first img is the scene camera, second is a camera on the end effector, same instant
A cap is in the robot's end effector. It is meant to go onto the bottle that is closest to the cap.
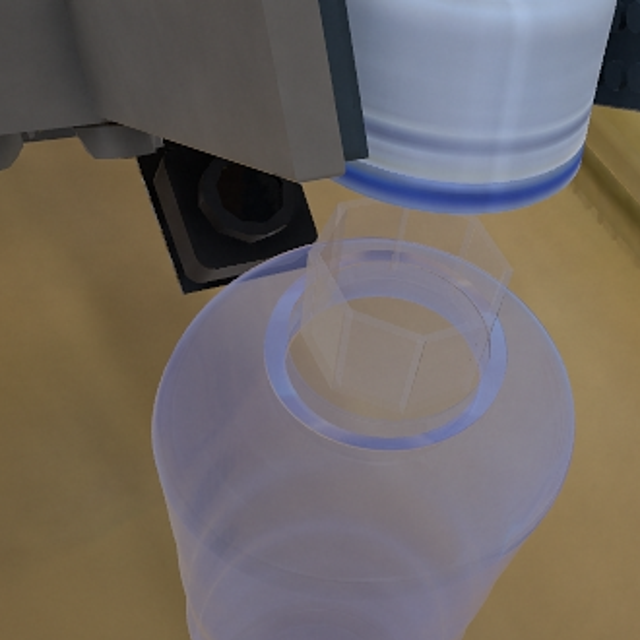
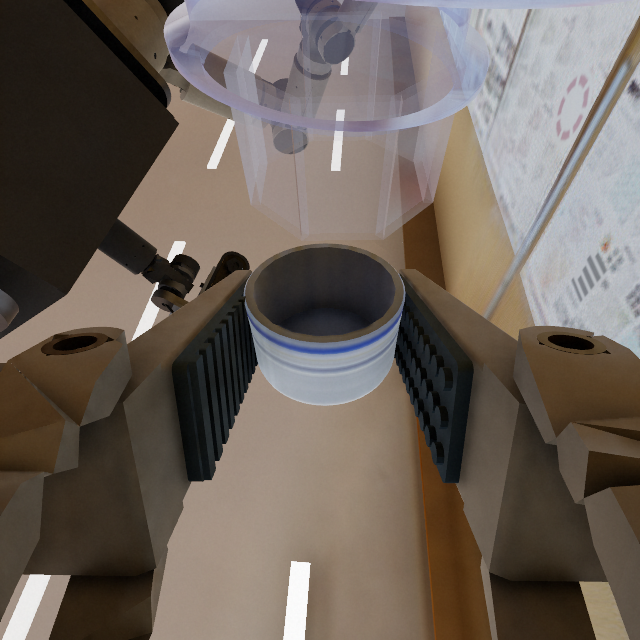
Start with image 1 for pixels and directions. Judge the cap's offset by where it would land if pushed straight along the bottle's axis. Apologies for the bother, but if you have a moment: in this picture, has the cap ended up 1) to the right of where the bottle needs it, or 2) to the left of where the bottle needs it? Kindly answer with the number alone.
2
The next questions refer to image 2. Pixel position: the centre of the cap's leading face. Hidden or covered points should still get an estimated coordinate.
[324, 285]
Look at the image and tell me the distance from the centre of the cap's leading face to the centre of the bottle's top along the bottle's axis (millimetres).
26.1
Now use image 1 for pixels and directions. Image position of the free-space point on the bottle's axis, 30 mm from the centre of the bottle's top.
[459, 85]
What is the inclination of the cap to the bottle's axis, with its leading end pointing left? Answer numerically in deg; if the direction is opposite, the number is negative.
-6
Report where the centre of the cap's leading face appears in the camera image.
[435, 127]
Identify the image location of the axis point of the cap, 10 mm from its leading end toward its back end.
[444, 42]
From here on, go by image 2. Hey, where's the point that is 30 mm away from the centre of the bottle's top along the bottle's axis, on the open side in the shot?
[339, 304]
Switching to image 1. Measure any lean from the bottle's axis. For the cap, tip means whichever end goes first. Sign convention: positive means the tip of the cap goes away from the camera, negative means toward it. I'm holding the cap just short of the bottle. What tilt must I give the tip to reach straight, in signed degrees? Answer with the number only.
8
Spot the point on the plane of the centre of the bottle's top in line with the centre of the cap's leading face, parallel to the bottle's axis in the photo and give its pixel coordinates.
[401, 277]
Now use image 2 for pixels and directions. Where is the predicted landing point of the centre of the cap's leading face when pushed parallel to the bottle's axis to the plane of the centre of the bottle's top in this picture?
[320, 174]
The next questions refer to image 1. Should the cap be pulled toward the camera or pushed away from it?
pushed
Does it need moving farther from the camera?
Yes.
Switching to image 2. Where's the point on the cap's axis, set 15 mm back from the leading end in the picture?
[325, 335]
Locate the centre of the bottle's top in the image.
[341, 181]
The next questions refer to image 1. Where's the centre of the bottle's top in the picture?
[416, 262]
